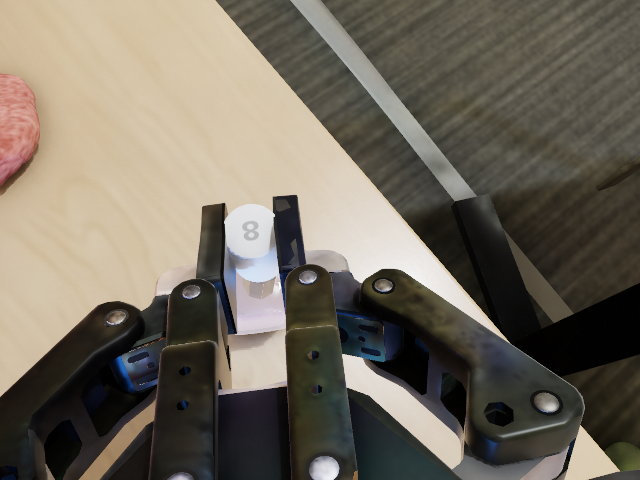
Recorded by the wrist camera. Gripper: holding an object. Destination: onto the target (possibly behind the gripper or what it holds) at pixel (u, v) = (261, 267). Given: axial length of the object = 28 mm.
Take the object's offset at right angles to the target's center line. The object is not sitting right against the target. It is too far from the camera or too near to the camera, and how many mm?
Too near to the camera, by 4.4 mm.
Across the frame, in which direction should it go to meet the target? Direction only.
right
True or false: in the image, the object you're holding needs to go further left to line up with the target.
False
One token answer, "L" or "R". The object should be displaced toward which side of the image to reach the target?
R
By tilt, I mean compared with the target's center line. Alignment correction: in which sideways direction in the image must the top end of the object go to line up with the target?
Right
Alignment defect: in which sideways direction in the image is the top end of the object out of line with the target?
Left
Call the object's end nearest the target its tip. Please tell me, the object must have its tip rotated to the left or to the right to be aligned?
To the left.
